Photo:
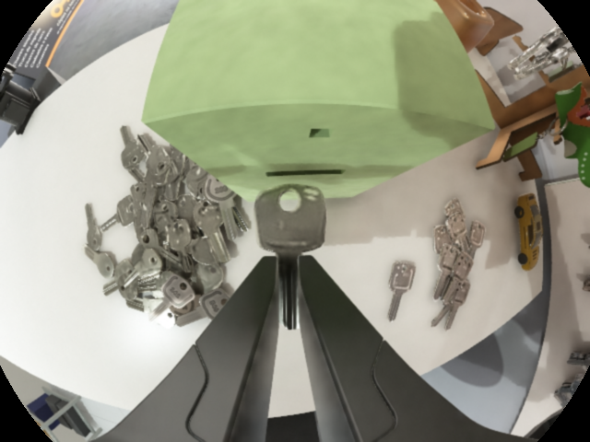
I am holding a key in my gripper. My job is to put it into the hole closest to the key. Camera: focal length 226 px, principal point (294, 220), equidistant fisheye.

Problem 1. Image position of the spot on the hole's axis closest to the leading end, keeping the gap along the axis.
(306, 186)
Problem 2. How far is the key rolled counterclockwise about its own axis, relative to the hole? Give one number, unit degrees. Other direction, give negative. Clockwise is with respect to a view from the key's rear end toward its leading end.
15.3
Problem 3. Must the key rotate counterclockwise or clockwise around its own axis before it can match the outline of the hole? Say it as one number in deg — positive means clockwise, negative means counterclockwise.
15.3
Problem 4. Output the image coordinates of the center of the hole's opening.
(305, 172)
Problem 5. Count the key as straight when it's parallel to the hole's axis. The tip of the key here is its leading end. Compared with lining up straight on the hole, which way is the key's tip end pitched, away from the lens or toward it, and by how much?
Away from the lens, 2.1°
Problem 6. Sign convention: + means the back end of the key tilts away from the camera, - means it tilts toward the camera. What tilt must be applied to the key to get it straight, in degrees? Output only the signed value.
+2.1
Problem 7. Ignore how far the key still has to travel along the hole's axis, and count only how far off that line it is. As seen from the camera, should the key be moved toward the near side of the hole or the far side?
far
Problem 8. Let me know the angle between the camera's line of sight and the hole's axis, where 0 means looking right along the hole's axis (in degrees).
76.1 degrees
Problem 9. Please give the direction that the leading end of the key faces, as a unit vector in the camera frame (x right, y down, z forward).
[-0.02, -1.00, 0.07]
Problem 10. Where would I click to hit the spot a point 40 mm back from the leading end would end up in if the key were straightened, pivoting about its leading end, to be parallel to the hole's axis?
(295, 308)
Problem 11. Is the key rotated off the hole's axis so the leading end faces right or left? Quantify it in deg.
right, 1.7 degrees
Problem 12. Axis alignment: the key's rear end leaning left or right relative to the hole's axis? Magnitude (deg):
left, 1.7 degrees
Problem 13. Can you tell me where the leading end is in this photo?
(288, 184)
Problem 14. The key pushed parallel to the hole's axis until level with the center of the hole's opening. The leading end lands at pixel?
(287, 168)
